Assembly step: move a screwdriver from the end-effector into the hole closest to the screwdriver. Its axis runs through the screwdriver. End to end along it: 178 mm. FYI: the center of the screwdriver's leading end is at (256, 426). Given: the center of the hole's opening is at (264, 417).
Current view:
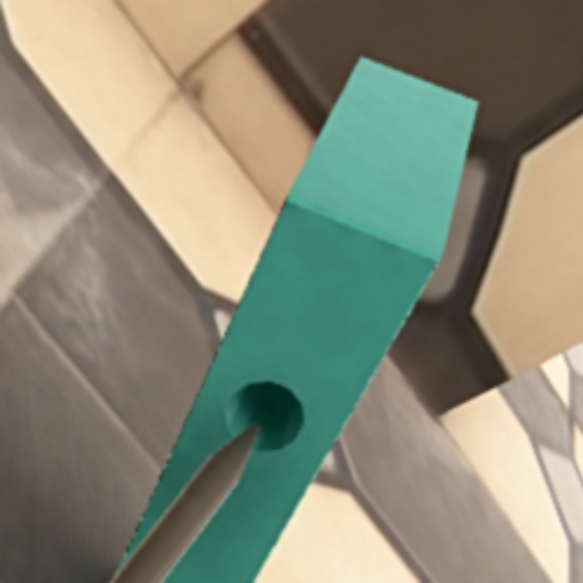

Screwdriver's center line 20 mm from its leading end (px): (171, 536)
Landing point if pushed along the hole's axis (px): (262, 412)
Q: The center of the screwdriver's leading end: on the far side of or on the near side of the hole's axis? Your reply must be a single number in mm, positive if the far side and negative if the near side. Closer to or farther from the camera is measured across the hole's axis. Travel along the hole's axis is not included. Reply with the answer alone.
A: -0.5
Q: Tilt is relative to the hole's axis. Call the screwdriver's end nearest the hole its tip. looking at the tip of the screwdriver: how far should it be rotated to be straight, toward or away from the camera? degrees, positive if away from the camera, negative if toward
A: +15°
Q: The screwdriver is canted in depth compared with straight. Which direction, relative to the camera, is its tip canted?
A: Toward the camera
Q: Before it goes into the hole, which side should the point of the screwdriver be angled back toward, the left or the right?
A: It should be angled back toward the left.
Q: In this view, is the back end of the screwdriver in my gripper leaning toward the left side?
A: Yes
